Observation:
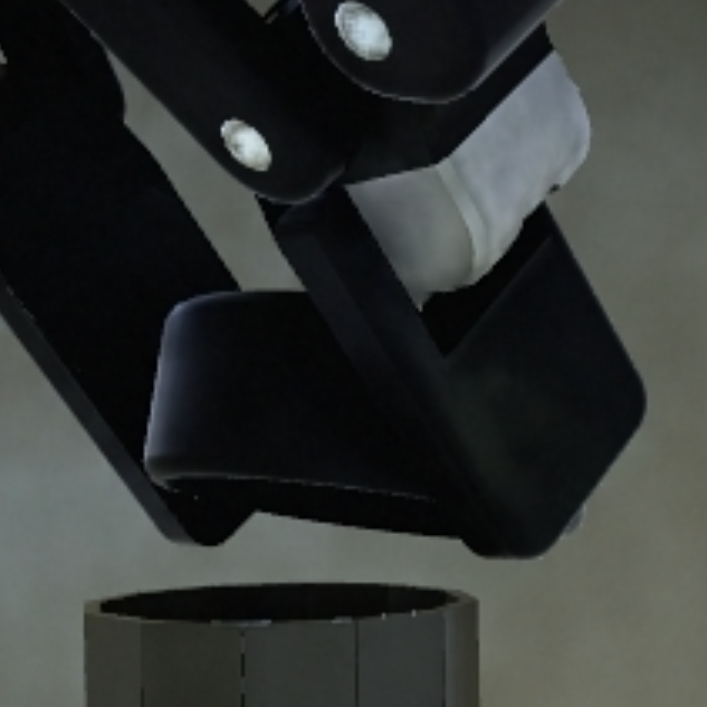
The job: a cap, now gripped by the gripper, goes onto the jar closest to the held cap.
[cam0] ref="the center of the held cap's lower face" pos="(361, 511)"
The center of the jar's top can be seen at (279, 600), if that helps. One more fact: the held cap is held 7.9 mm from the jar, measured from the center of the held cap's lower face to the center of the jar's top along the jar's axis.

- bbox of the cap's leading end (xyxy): [141, 472, 579, 545]
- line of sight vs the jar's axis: 84.1°
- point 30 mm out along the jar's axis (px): (272, 280)
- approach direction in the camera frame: [0.02, 1.00, 0.05]
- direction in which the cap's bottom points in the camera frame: [-0.13, 0.99, -0.11]
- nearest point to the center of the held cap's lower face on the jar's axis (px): (277, 517)
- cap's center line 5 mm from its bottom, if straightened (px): (360, 460)
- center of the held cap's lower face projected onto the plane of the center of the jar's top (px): (362, 592)
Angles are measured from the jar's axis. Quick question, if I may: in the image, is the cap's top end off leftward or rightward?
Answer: It is off 9.1° rightward.
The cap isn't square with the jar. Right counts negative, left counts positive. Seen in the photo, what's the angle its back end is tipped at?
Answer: -9.1°
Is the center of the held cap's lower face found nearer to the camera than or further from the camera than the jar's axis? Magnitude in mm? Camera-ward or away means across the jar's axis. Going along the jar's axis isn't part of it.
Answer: Hard to tell from this view: probably between 3.0 mm nearer and 10.0 mm further. A closer look or another angle would help.
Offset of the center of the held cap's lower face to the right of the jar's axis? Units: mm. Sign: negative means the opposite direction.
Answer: 8.0
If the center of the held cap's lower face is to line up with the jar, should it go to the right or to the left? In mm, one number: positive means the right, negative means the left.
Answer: -8.0
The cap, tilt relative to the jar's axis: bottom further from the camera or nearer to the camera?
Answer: nearer
